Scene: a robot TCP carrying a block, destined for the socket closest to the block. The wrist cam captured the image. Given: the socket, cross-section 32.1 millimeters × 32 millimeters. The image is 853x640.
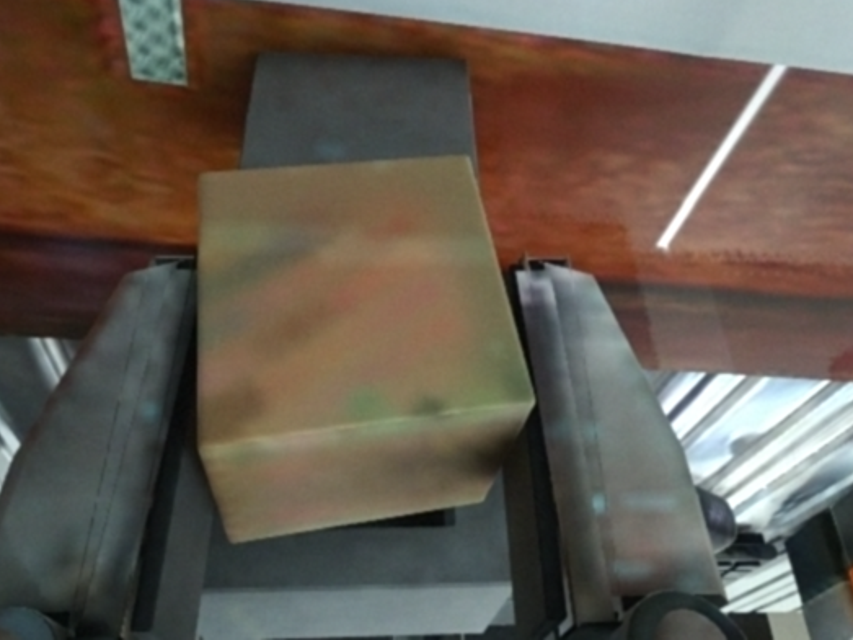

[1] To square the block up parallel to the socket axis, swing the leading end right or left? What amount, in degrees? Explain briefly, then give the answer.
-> Leading end at (346, 400)
20 mm back along its center line: (351, 325)
If it were straight, that would be at (346, 324)
The difference has a component of 5.1 px right
At about 9.33 px/mm, that's 5.1 / 9.33 = 0.5 mm
Its rear end leans asin(0.5 / 20) = 1° that way, so its leading end points left
Answer: 1 deg right

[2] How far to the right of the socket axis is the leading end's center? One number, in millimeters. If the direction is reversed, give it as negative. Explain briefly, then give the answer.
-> Leading end at (346, 400), socket at (352, 422)
Gap along the axis ≈ 27.0 mm
Pushed straight in, it lands at (346, 473)
Its miss has a component of 5.4 px left
Scale that way ≈ 6.39 px/mm
Offset = 5.4 / 6.39 = 0.8 mm
Answer: -0.8

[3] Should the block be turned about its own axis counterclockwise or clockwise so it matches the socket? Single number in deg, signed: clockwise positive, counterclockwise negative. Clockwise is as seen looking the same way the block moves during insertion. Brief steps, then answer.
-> Across its leading end, its midline runs from (226, 416) to (459, 385)
Matched to the socket, that would run from (227, 399) to (461, 401)
So it's rolled about 9° counterclockwise
Answer: 9

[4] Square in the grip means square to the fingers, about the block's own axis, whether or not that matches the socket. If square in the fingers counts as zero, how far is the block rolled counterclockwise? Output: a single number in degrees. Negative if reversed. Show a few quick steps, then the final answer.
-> Across its leading end, its midline runs from (226, 416) to (459, 385)
Square in the fingers, that would run from (227, 398) to (461, 402)
So it's rolled about 9° counterclockwise
Answer: 9

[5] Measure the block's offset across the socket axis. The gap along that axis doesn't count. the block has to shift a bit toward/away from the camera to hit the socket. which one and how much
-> away, 8.0 mm

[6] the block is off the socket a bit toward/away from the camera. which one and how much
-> toward, 8.0 mm
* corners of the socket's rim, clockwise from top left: (261, 331), (446, 332), (456, 526), (238, 529)
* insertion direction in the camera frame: [-0.09, 0.64, 0.76]
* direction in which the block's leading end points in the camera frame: [-0.12, 0.63, 0.77]
